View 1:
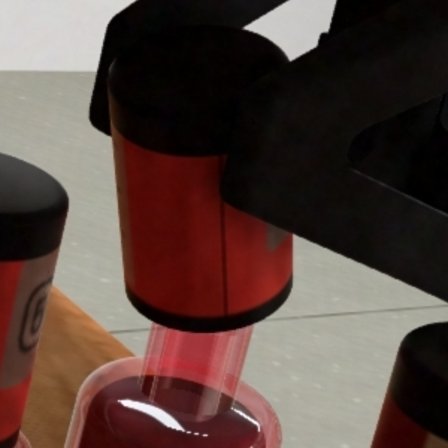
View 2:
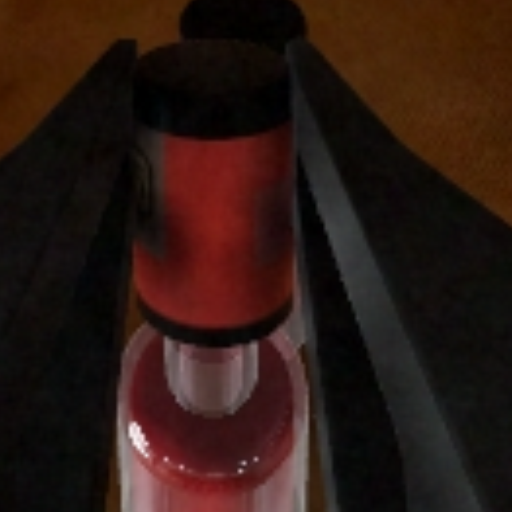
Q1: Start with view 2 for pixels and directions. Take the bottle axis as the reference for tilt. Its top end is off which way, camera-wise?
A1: Away from the camera.
